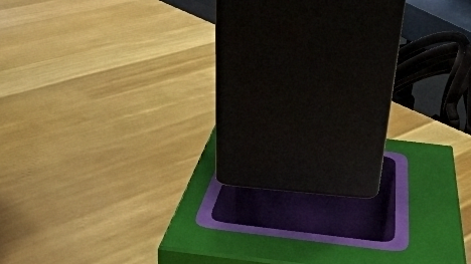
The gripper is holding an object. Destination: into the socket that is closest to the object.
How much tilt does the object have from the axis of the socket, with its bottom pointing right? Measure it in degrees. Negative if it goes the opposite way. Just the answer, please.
+1
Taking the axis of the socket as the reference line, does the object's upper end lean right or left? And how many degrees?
Left, 1°
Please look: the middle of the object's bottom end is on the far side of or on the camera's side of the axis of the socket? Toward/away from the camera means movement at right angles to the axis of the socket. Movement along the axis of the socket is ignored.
Far side
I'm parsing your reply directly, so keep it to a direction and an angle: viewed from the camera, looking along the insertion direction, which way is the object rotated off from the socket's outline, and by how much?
counterclockwise 2°
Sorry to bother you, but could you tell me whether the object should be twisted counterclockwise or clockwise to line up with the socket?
Clockwise
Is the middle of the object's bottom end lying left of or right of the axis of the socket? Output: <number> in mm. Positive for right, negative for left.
-2.5
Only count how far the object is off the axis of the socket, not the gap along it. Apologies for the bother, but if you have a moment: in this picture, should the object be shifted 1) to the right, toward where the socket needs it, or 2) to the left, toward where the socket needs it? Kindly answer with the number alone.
1
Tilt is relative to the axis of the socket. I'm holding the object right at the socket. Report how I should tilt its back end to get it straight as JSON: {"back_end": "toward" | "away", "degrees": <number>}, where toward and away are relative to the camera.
{"back_end": "away", "degrees": 4}
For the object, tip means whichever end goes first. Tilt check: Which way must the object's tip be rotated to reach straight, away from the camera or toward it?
The tip must be rotated 4° toward the camera.
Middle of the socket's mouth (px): [309, 186]
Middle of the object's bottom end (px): [301, 154]
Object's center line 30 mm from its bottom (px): [310, 32]
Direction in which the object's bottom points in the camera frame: [-0.04, 0.81, 0.58]
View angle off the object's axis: 59°
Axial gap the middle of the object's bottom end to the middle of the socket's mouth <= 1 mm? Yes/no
No
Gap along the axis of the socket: 7.9 mm
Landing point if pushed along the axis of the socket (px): [299, 183]
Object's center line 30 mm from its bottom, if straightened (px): [312, 29]
